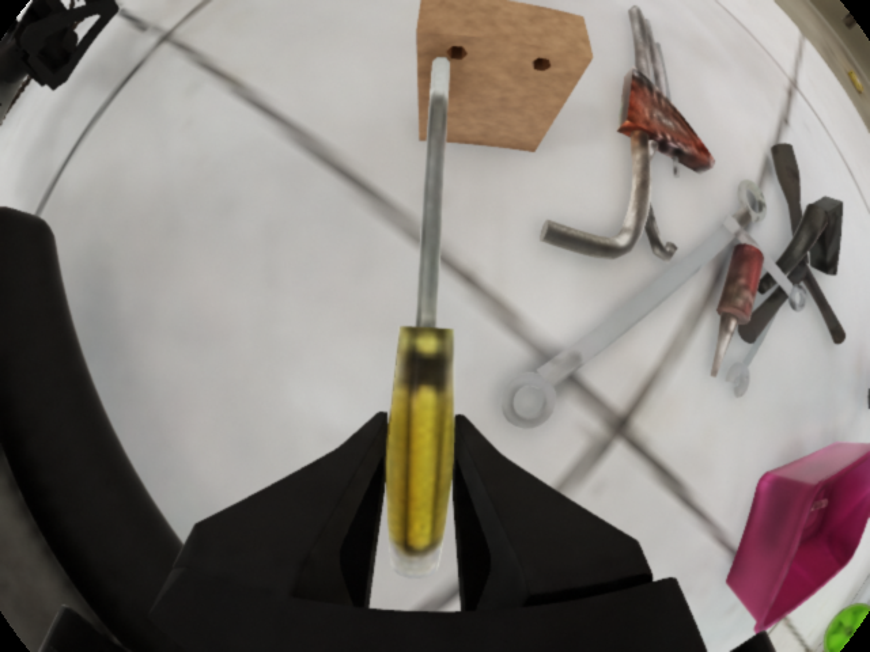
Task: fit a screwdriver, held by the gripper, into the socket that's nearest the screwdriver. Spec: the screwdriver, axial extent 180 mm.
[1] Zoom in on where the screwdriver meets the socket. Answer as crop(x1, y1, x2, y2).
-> crop(360, 0, 500, 140)
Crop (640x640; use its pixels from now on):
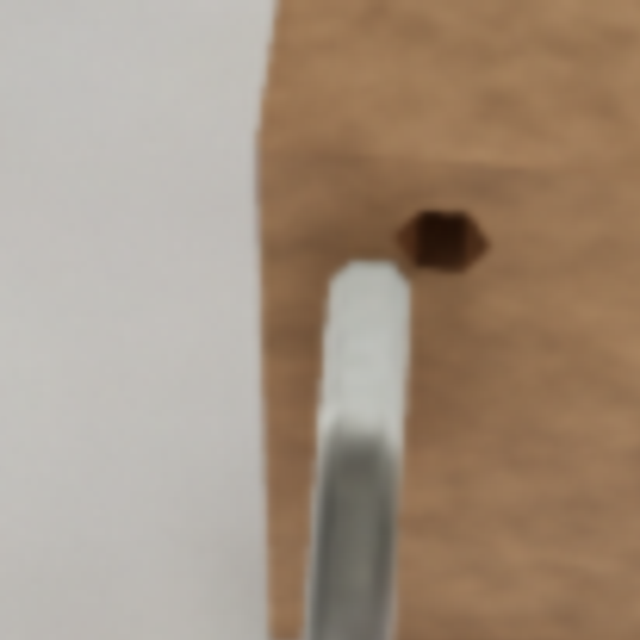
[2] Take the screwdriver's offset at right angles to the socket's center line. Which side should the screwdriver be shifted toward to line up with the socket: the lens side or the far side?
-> the lens side
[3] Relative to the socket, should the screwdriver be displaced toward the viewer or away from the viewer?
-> Toward the viewer
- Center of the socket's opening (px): (442, 241)
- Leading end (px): (370, 283)
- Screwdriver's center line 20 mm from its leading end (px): (357, 463)
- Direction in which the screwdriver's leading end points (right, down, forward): [0.06, -1.00, 0.03]
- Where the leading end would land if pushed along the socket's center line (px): (371, 266)
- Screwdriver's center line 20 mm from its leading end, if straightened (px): (356, 466)
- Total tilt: 1°
